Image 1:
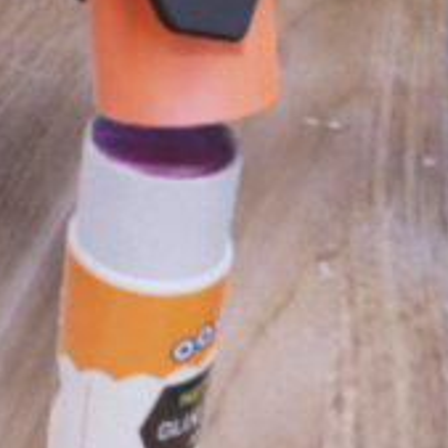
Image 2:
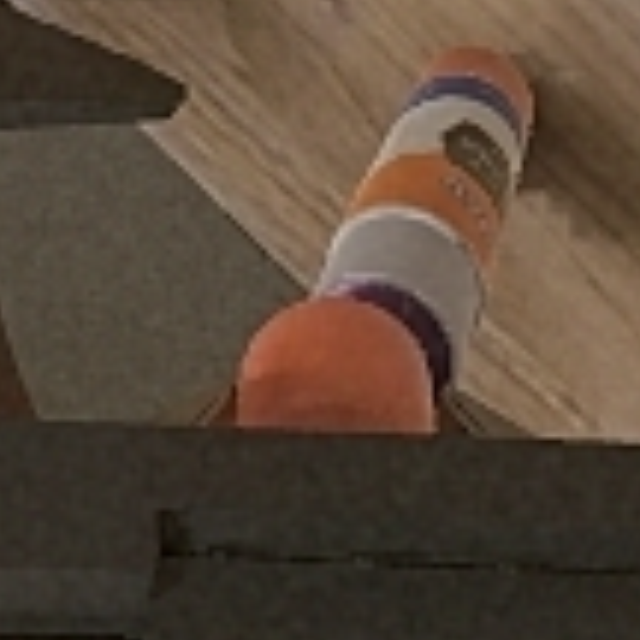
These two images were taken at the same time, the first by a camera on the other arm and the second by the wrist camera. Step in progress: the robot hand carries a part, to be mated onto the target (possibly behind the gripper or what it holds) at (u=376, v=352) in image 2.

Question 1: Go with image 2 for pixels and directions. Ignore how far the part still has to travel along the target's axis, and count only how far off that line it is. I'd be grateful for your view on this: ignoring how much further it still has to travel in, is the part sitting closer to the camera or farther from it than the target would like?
farther
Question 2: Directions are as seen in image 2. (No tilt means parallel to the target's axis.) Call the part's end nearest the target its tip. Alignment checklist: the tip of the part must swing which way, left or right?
right
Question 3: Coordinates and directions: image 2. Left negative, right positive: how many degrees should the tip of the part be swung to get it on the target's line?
13°
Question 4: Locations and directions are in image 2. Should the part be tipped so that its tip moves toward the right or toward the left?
Its tip should move toward the right.
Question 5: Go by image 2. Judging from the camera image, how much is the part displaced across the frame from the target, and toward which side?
3.7 mm toward the left
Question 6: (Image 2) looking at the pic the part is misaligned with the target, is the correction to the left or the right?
to the right
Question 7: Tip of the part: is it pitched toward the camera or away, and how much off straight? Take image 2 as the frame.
Away, 9°
